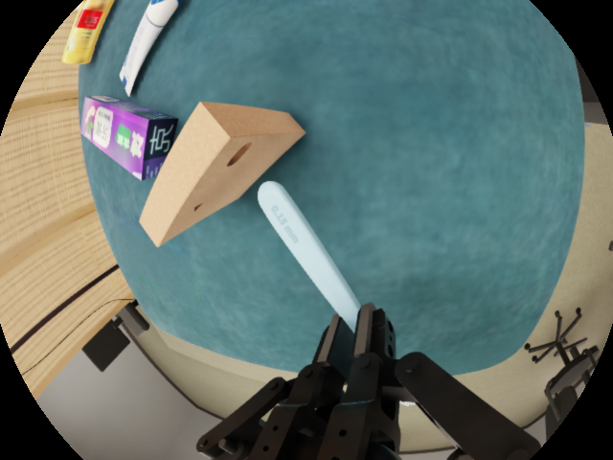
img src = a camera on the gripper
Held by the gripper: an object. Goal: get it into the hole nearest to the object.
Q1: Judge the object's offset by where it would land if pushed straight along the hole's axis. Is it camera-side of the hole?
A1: No.
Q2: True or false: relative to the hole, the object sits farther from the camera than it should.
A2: True
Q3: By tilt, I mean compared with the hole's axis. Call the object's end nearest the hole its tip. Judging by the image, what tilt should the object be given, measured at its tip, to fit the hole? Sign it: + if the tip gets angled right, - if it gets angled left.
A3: -7°
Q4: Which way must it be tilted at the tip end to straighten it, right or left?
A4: left
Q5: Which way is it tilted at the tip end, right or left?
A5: right
